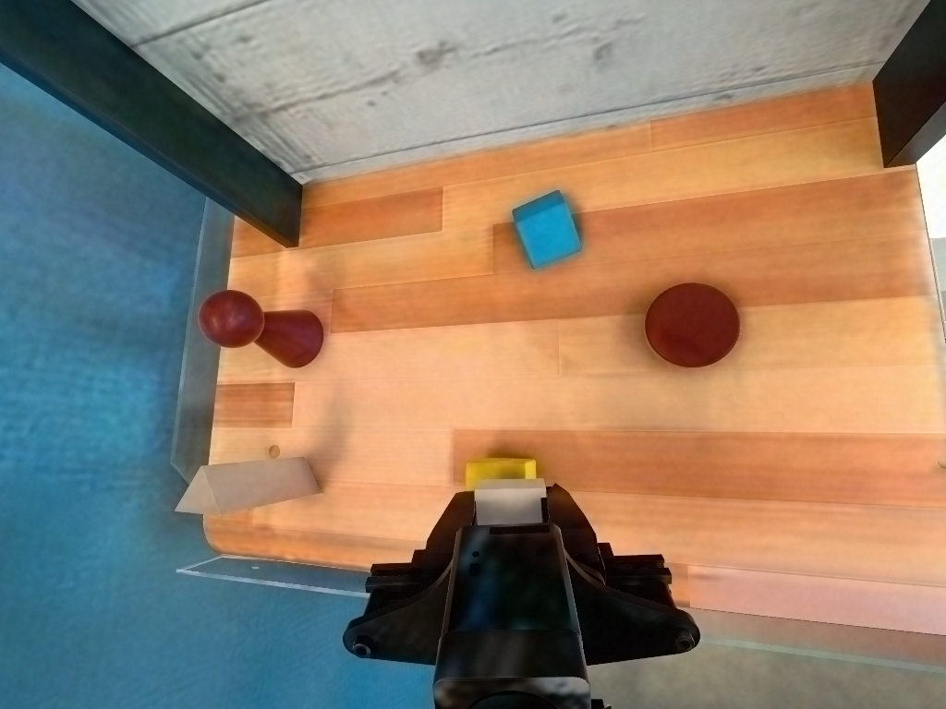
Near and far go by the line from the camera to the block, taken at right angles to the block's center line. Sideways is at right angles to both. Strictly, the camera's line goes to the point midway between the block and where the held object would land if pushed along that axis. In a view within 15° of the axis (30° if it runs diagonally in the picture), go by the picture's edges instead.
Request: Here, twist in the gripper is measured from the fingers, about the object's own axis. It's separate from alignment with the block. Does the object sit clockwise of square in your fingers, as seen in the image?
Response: Yes

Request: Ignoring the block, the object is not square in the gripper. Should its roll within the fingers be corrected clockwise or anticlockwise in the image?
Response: Anticlockwise

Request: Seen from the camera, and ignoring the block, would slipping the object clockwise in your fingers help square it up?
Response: No

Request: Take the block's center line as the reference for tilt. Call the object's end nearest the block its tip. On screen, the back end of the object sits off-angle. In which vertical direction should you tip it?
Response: Up

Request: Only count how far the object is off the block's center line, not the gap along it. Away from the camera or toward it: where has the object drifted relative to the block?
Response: Toward it

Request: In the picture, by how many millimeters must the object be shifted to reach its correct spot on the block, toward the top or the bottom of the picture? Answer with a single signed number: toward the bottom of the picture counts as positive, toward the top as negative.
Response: -11 mm

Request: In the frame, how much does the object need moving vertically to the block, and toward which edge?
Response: 11 mm, toward the top edge

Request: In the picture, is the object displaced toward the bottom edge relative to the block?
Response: Yes

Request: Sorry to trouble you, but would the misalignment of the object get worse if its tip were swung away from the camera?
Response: Yes

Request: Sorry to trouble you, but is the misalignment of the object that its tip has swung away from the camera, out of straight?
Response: Yes

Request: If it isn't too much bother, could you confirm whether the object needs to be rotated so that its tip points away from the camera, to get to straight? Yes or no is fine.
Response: No
